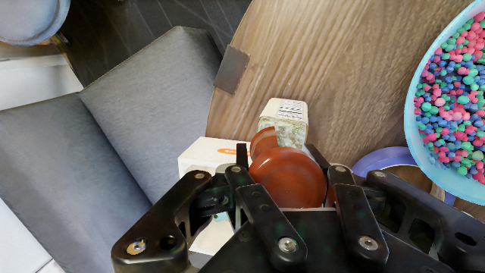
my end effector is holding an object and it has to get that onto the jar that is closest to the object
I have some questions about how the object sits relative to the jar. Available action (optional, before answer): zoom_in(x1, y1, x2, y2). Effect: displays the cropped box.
zoom_in(230, 120, 360, 250)
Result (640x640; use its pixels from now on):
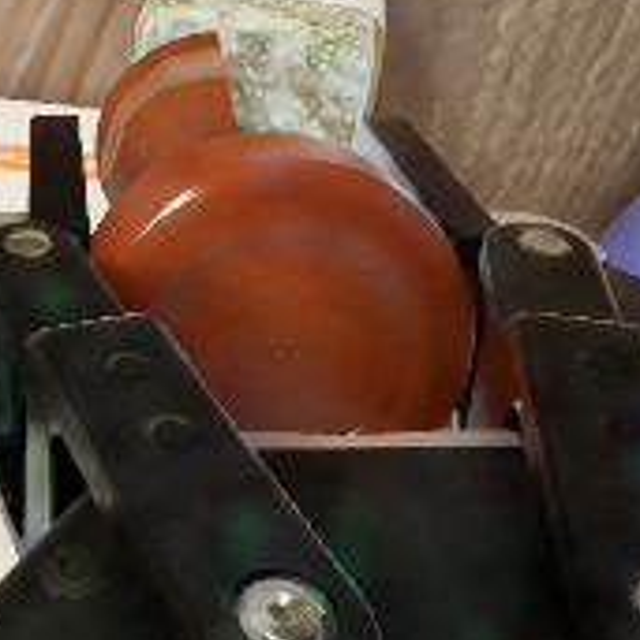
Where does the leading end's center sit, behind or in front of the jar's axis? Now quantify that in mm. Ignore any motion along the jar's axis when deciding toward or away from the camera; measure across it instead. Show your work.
Leading end at (256, 307), jar at (223, 186)
Gap along the axis ≈ 36.3 mm
Pushed straight on, it lands at (276, 174)
Its miss has a component of 22.2 px toward the viewer
Scale that way ≈ 5.95 px/mm
Offset = 22.2 / 5.95 = 3.7 mm
=> 3.7 mm in front
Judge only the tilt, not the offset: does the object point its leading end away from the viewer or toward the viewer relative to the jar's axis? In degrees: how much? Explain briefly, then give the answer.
Leading end at (256, 307)
10 mm back along its center line: (273, 345)
If it were straight, that would be at (249, 355)
The difference has a component of 13.3 px toward the viewer
At about 7.41 px/mm, that's 13.3 / 7.41 = 1.8 mm
Its rear end leans asin(1.8 / 10) = 10° that way, so its leading end points away from the viewer
=> 10° away
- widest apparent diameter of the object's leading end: 373 px
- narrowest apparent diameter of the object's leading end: 335 px
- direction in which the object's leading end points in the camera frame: [-0.04, -0.24, 0.97]
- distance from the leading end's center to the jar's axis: 8.2 mm
